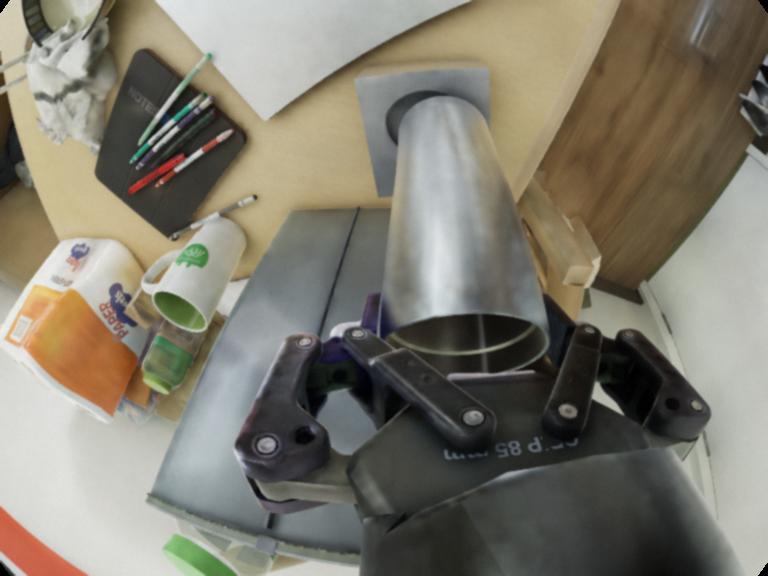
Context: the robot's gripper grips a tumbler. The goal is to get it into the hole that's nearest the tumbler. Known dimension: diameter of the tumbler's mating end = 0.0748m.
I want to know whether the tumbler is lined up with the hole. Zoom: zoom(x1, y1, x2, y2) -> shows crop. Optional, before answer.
zoom(260, 0, 690, 430)
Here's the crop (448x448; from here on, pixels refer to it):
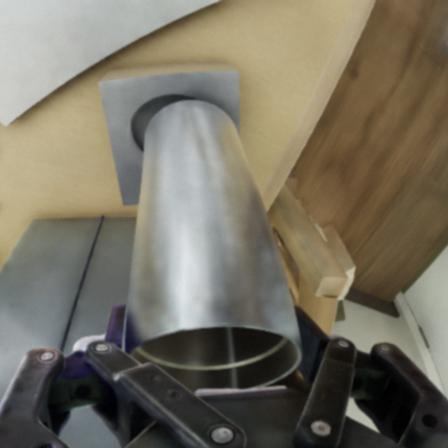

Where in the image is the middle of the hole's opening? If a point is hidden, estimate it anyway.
[174, 139]

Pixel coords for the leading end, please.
[191, 140]

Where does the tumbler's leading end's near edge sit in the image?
[188, 99]

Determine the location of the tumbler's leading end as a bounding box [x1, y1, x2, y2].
[145, 99, 236, 176]

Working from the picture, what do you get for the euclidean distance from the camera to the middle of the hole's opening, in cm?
29.0 cm

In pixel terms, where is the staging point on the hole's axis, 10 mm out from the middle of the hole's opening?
[175, 144]

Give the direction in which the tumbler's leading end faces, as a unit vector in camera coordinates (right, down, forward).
[0.07, -0.84, 0.55]

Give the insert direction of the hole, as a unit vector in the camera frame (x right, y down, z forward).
[0.11, -0.74, 0.66]

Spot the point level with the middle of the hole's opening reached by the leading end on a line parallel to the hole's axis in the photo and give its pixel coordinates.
[190, 137]

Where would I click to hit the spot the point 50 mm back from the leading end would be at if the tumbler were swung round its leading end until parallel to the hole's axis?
[194, 166]

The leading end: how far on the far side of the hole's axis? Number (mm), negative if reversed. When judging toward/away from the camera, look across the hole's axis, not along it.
-1.3

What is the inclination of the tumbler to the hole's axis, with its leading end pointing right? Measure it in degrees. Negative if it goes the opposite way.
-1

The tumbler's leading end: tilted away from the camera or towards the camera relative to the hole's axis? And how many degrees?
Towards, 9°

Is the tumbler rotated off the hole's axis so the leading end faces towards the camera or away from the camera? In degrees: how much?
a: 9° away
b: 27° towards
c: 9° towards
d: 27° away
c
